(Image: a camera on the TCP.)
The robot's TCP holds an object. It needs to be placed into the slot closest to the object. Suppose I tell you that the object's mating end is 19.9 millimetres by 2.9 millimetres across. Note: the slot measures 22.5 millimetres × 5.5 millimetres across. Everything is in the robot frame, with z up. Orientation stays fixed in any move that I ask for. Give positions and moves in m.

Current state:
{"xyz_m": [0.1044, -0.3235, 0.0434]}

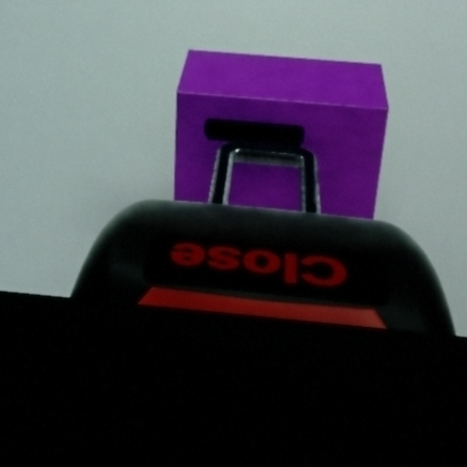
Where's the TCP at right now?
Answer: [0.1044, -0.3235, 0.0434]
